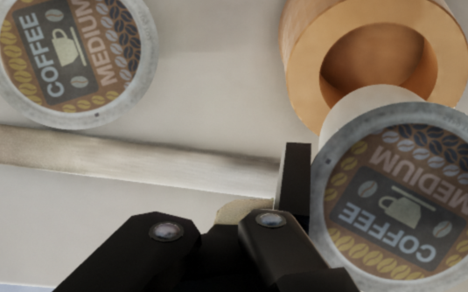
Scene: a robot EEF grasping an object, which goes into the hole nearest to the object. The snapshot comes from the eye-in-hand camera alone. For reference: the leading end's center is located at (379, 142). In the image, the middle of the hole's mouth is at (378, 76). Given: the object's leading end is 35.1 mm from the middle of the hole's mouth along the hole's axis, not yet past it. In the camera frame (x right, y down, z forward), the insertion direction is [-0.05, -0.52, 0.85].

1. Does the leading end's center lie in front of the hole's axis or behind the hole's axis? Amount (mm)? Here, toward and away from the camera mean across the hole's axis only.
1 mm behind
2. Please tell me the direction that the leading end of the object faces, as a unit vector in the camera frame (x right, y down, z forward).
[-0.02, -0.26, 0.97]
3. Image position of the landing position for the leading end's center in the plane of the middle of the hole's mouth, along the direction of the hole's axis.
(362, 83)
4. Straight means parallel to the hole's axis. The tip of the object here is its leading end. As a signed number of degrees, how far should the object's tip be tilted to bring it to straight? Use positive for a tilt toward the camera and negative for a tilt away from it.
+16°
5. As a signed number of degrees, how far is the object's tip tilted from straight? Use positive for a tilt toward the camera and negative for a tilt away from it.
-16°
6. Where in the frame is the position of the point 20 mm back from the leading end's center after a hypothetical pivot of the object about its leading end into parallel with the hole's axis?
(391, 184)
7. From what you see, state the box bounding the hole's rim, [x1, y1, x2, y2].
[319, 22, 437, 125]
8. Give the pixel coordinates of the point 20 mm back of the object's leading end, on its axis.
(390, 166)
